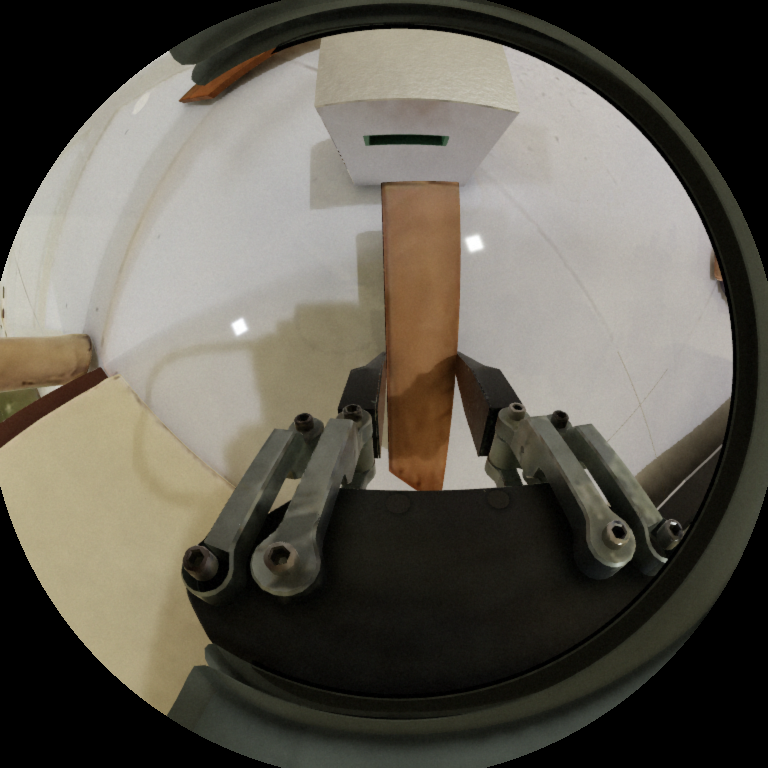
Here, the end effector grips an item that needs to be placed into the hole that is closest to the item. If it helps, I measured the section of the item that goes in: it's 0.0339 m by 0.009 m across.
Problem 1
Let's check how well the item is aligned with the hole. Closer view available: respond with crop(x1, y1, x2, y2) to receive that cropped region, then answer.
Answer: crop(160, 90, 570, 500)
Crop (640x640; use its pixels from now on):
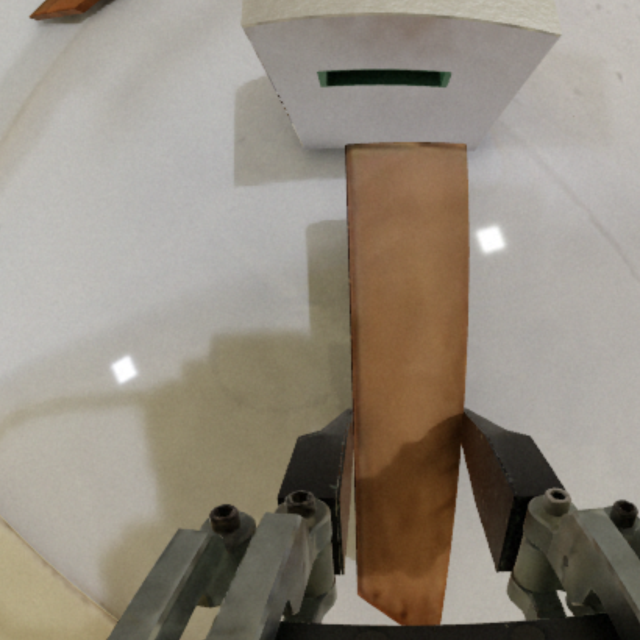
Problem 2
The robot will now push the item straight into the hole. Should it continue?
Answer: No. Tilt the item's rear end 3° toward the viewer, pivoting on its leading end. Shift the item 5.2 mm to the left. Then slide it straight in.
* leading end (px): (405,144)
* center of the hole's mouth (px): (384,77)
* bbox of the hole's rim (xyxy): [323, 71, 445, 86]
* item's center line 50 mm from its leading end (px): (409,309)
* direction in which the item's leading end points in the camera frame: [-0.03, -0.91, -0.41]
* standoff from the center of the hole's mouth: 24.0 mm
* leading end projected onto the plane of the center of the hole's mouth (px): (402,76)
